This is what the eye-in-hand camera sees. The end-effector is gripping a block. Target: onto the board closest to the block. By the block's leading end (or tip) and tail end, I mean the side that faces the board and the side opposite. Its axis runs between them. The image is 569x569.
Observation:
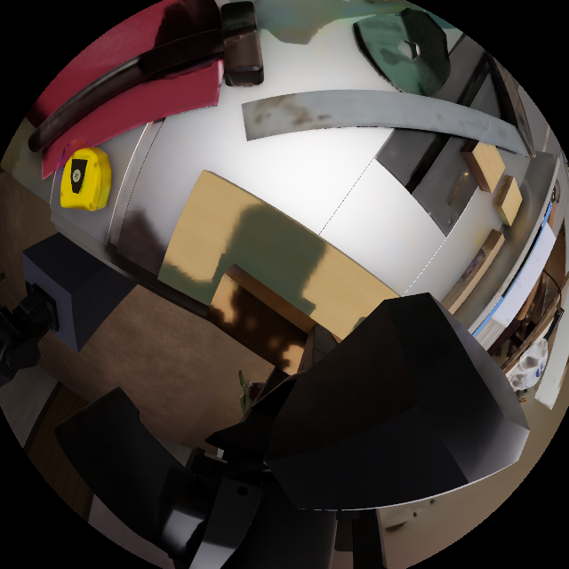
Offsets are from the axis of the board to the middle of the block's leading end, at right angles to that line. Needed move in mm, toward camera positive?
-8 mm

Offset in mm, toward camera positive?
8 mm
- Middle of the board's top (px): (306, 299)

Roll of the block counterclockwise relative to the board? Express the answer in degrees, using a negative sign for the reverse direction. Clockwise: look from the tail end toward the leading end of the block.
+2.4

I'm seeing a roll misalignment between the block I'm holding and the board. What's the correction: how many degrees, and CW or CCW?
2.4° CW
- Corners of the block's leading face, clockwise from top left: (235, 262), (347, 338), (312, 369), (215, 304)

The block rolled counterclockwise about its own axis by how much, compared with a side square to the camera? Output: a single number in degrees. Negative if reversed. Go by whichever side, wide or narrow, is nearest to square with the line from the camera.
-6.9

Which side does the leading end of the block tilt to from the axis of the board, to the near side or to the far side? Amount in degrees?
5.5° to the far side

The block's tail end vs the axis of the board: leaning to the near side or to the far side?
Near side
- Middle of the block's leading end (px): (277, 322)
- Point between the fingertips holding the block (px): (300, 349)
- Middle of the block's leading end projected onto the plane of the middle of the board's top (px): (275, 297)
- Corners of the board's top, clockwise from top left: (202, 168), (420, 311), (361, 370), (156, 279)
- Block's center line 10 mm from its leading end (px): (272, 330)
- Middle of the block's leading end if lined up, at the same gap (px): (313, 324)

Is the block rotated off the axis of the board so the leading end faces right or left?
Right

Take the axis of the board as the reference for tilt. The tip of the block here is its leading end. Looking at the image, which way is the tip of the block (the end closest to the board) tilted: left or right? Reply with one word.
right
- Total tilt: 20.4°
